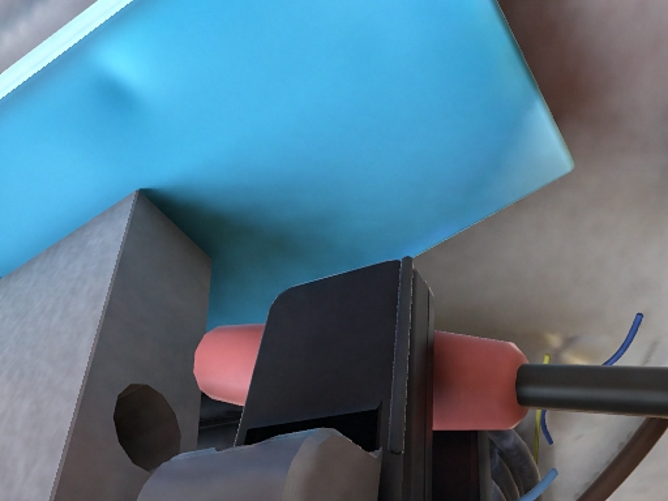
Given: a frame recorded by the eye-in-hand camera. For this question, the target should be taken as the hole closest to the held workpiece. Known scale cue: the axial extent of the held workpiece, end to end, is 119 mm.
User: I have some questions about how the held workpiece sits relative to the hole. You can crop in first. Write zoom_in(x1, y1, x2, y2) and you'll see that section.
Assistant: zoom_in(60, 281, 280, 501)
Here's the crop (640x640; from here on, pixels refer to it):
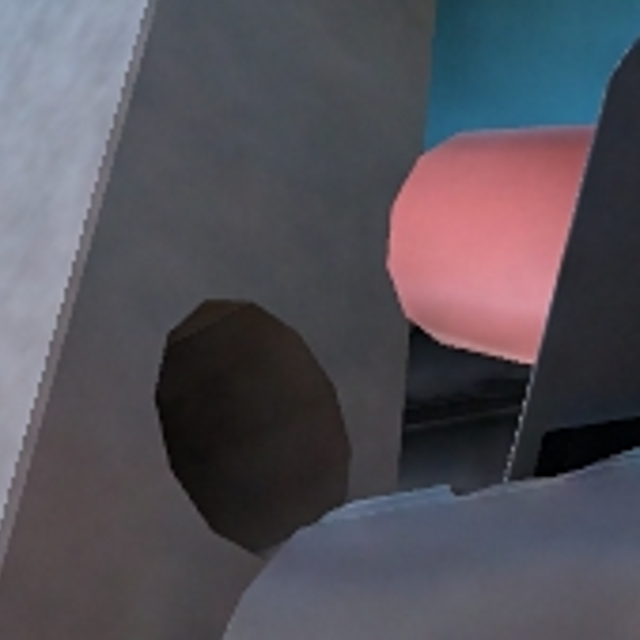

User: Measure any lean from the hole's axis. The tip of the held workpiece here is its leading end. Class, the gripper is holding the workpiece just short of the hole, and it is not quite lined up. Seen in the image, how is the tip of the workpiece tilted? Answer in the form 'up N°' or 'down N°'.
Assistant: up 21.5°

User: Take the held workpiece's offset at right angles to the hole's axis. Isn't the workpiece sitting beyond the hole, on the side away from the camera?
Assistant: Yes

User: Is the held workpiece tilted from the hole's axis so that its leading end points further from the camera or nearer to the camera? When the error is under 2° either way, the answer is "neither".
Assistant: Further

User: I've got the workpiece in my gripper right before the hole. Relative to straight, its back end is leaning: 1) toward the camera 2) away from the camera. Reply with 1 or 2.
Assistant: 1
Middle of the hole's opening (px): (259, 424)
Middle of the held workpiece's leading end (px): (446, 236)
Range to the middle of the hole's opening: 10.3 cm
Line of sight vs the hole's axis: 51.9°

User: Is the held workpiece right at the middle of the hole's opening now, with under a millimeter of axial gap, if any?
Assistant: No
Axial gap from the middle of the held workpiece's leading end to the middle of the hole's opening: 13.2 mm
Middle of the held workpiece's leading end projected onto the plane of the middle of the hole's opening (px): (271, 329)
